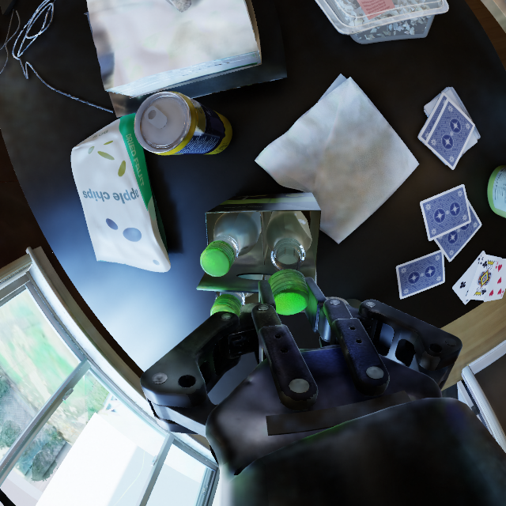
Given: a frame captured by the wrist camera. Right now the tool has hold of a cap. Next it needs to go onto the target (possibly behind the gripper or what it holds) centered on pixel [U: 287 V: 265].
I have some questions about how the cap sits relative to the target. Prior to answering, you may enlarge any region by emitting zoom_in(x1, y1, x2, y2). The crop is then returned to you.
zoom_in(220, 240, 320, 340)
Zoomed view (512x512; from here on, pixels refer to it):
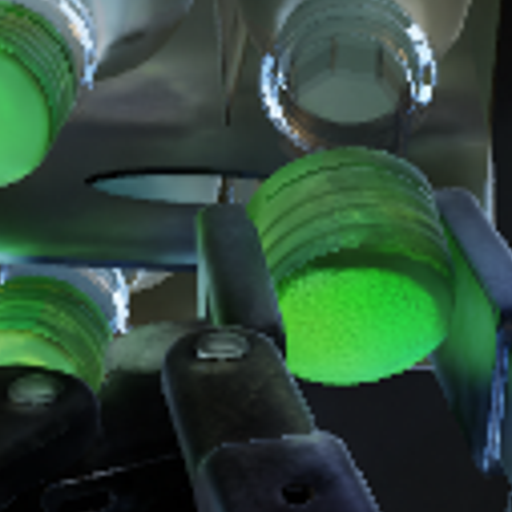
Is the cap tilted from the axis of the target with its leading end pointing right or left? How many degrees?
12° left
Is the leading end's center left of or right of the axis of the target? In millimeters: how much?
0.3 mm left
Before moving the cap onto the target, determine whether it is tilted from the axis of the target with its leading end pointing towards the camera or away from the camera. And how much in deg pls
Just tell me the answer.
15° towards
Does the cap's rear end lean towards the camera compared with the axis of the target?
No
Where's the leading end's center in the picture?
(338, 221)
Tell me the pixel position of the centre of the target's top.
(345, 131)
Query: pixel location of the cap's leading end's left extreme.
(239, 229)
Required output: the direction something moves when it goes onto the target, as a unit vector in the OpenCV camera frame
[0.15, -0.37, 0.92]
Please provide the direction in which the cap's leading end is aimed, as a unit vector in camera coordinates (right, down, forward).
[-0.06, -0.60, 0.80]
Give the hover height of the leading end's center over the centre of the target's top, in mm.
26.9
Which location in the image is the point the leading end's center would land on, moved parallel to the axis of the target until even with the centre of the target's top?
(343, 134)
